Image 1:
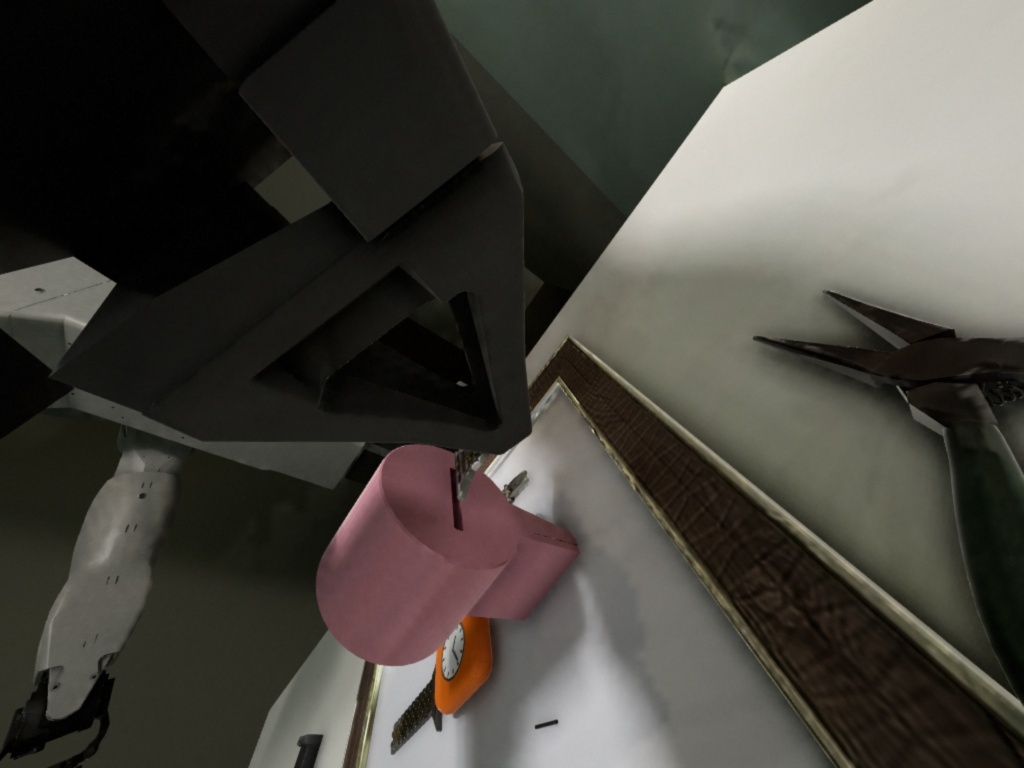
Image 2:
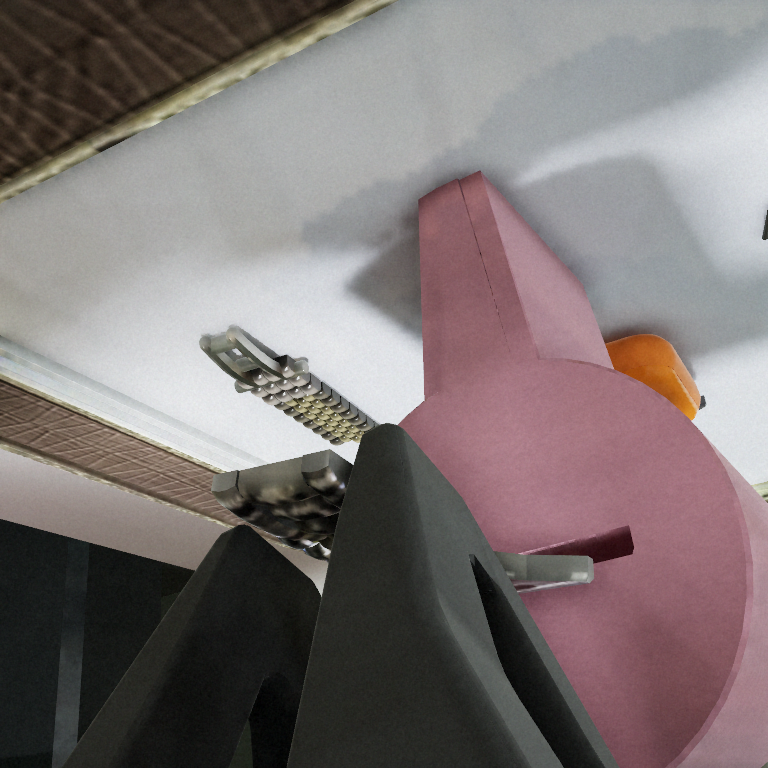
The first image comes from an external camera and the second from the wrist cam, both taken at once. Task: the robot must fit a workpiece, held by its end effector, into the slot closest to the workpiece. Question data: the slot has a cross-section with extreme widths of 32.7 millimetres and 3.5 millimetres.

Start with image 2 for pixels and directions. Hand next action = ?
Tilt the workpiece's back end 4° toward the bottom of the picture and 8° to the near side, pivoting on its leading end. Roll it 6° counterclockwise, as seen from its back end. Move the workpiece 0.39 cm toward the top of the picture. Then slide it straight in.

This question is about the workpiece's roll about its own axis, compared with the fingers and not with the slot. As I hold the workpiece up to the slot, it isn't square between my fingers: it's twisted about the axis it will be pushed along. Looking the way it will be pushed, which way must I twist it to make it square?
Counterclockwise

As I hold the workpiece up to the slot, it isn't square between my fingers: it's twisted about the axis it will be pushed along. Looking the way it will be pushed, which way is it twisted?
Clockwise
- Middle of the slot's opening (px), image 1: (455,495)
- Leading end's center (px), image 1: (457,474)
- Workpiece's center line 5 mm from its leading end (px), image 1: (466,464)
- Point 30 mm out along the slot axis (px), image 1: (500,432)
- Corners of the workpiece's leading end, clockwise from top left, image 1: (453,453), (459,456), (463,502), (456,498)
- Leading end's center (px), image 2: (472,590)
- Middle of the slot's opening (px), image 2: (509,569)
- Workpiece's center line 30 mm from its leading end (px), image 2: (303,510)
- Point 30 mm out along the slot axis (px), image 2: (379,520)
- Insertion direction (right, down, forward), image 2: [0.55, 0.33, 0.77]
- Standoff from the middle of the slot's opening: 0.69 cm
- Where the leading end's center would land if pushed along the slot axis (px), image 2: (498,598)
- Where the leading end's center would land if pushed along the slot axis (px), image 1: (448,488)

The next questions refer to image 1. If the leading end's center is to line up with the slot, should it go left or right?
Right
